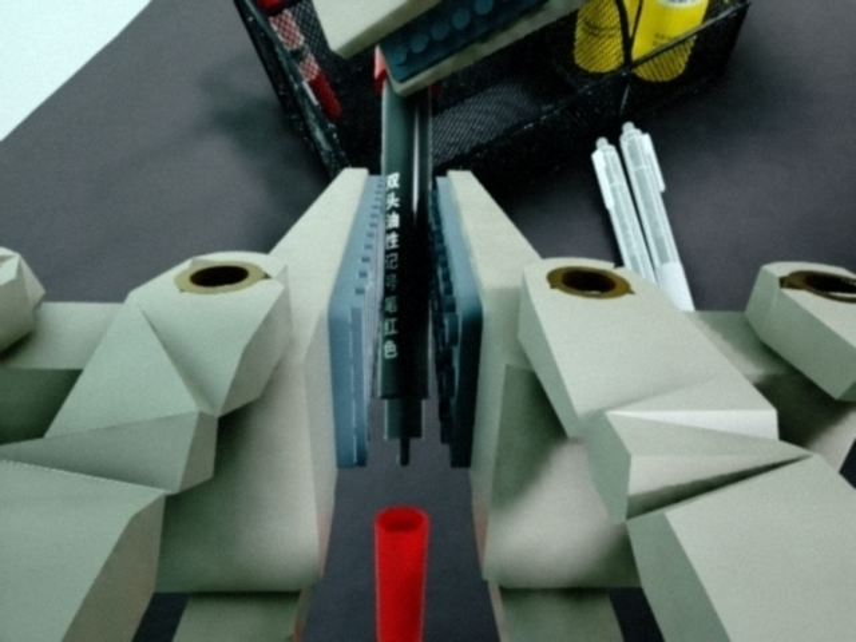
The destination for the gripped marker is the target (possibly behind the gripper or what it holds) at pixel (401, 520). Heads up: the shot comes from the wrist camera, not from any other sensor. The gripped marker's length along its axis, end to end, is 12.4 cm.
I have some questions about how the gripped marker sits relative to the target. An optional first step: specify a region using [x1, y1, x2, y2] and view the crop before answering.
[190, 290, 520, 620]
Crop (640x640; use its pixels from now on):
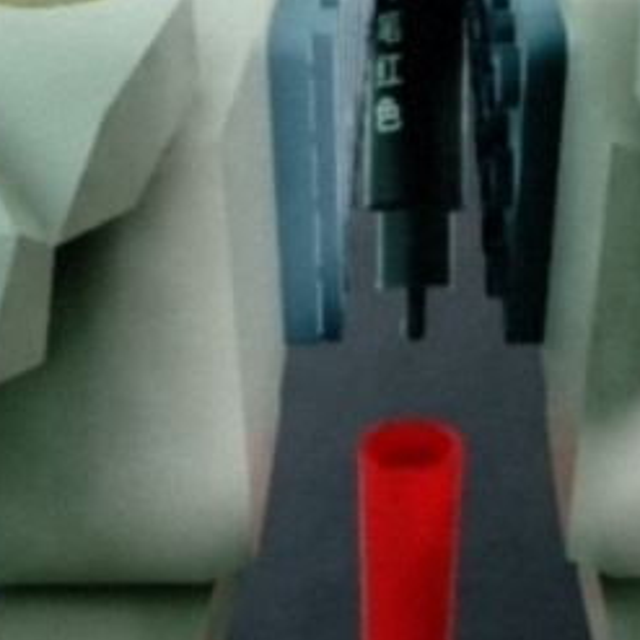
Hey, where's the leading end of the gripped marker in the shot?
[414, 342]
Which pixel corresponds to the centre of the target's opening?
[410, 445]
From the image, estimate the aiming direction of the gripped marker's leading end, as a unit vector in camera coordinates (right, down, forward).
[0.00, 0.96, -0.27]
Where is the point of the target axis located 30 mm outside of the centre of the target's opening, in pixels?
[415, 133]
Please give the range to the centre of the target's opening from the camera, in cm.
10.6 cm
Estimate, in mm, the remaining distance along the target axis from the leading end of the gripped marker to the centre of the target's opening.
12.9 mm
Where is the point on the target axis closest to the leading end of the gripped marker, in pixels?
[412, 315]
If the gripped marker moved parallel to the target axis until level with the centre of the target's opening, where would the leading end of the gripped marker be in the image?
[412, 479]
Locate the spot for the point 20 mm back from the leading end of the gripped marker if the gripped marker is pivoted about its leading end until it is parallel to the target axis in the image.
[418, 116]
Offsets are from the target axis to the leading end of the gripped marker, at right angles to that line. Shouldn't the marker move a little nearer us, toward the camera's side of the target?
No
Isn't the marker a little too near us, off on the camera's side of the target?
Yes
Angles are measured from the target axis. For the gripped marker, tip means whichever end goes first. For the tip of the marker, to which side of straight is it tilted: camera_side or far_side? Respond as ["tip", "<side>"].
["tip", "camera_side"]
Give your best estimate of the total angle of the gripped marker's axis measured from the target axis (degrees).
25
